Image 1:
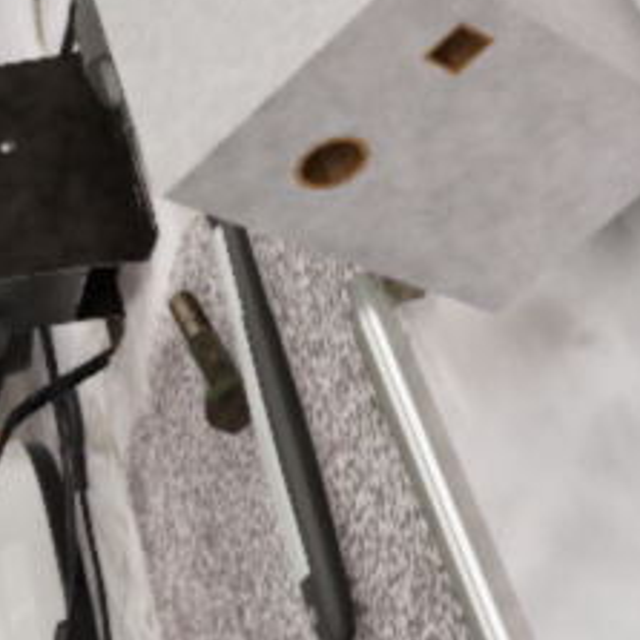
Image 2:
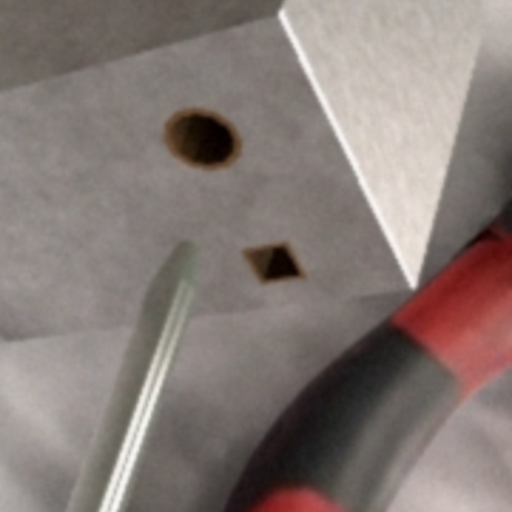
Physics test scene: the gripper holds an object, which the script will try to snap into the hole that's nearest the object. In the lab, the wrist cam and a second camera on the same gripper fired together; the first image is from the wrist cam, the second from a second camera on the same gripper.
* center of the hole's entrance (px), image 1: [332, 163]
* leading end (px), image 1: [358, 282]
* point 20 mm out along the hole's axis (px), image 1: [394, 309]
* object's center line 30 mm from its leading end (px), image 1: [467, 549]
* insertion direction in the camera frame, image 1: [-0.36, -0.67, 0.64]
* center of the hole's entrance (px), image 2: [202, 140]
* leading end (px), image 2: [187, 248]
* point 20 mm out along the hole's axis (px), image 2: [149, 276]
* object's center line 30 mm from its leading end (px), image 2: [101, 493]
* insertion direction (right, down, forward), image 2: [0.33, -0.83, 0.46]
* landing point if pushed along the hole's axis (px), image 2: [232, 130]
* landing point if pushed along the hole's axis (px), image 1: [306, 155]
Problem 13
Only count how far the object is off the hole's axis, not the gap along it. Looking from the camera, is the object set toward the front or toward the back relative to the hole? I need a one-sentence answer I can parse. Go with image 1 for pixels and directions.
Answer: It is set toward the front.
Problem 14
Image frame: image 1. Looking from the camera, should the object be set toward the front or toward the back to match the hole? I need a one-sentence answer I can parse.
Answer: It should be set toward the back.
